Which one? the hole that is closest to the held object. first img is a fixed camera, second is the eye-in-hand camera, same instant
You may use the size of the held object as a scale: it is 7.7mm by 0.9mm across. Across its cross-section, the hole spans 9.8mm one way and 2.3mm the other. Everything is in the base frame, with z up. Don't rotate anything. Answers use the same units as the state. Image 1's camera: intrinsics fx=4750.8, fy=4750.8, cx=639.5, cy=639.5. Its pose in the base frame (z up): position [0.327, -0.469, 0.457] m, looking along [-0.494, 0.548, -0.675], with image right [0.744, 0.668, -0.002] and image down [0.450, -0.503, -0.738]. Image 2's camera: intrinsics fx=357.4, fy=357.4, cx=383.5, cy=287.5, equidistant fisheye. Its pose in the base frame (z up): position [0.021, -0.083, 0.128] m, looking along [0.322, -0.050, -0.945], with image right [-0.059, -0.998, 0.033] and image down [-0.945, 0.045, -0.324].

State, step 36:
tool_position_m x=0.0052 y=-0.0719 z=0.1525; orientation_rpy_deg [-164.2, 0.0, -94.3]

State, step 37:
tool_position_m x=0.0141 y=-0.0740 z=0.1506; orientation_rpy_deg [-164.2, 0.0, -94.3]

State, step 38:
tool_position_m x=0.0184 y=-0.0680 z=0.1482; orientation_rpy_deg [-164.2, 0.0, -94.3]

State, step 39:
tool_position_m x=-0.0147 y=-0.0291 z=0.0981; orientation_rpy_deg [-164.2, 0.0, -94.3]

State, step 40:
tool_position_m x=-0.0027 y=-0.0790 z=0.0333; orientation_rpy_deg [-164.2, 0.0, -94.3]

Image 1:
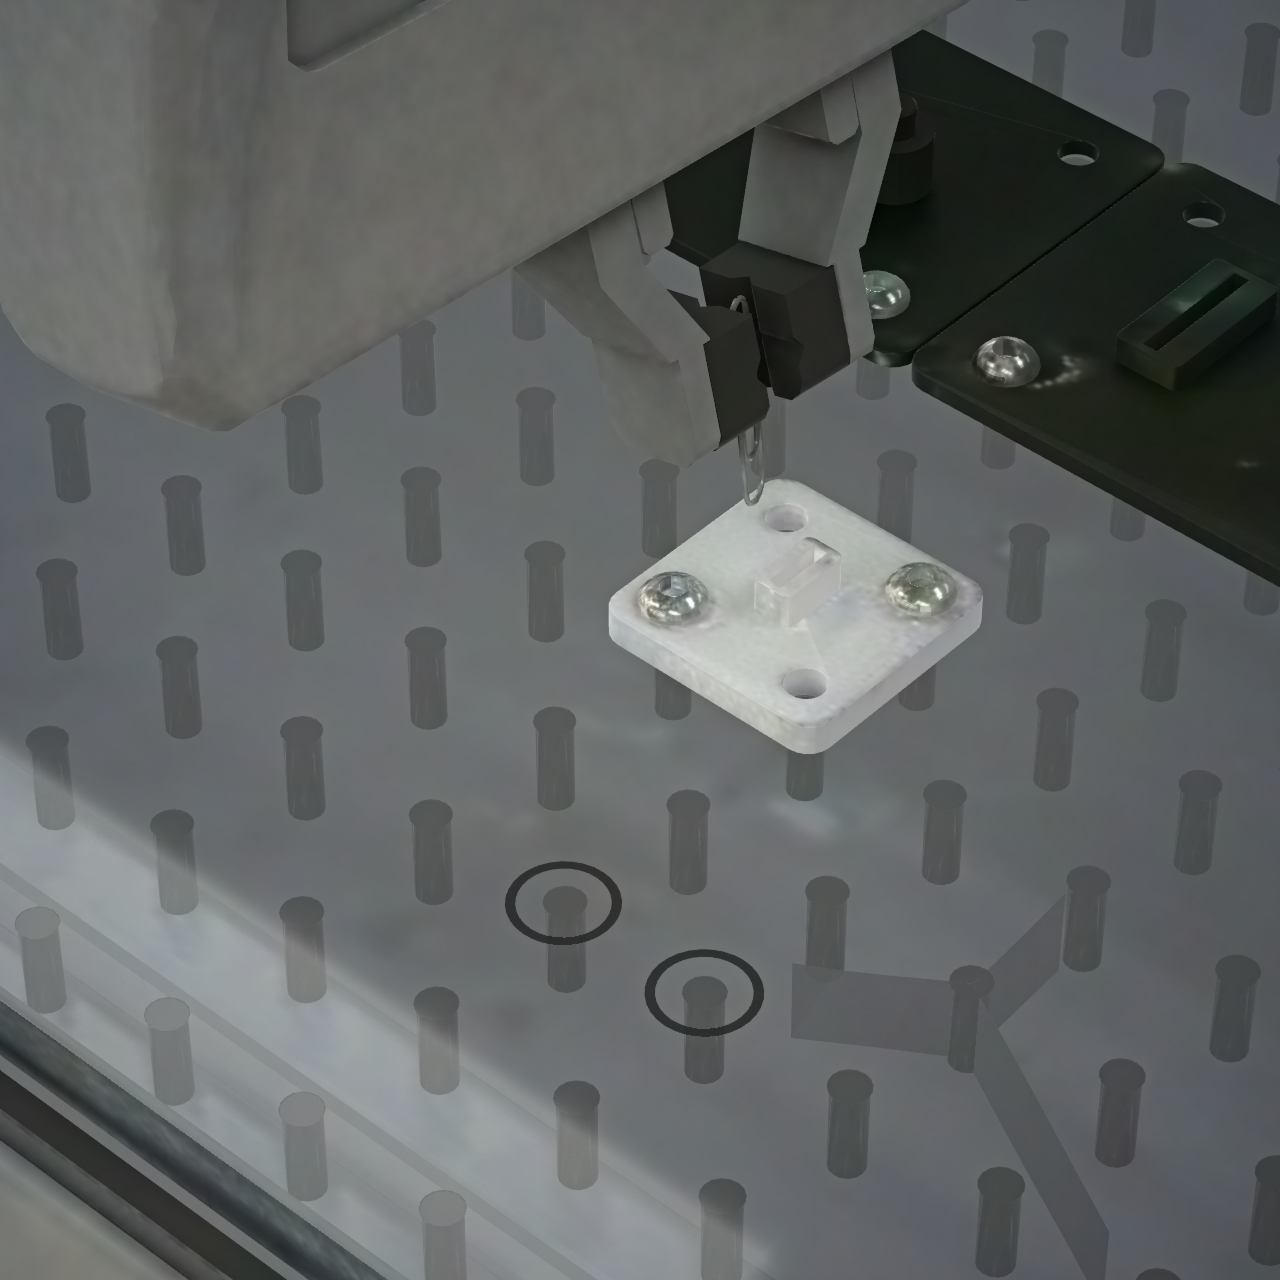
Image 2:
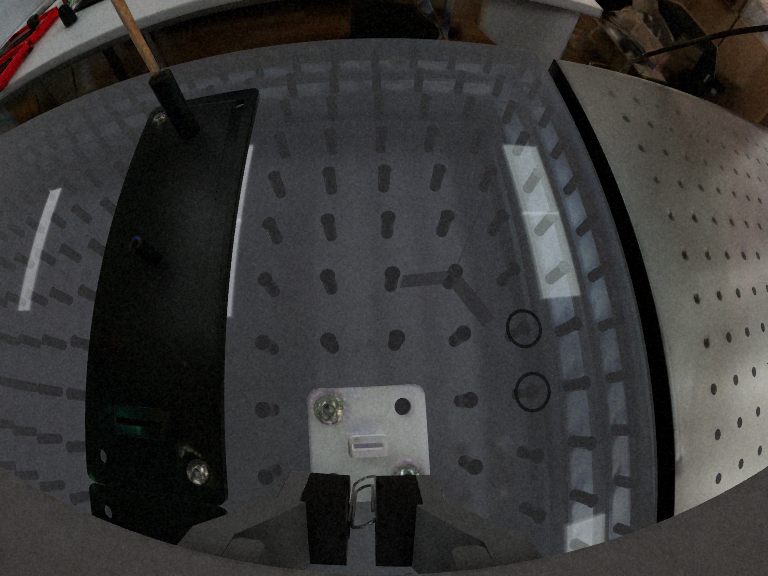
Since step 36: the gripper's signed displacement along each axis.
x=-0.0079 y=-0.0071 z=-0.1192
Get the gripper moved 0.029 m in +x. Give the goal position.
x=0.0263 y=-0.0790 z=0.0333
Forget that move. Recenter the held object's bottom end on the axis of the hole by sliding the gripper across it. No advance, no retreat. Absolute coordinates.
x=0.0063 y=-0.0803 z=0.0333
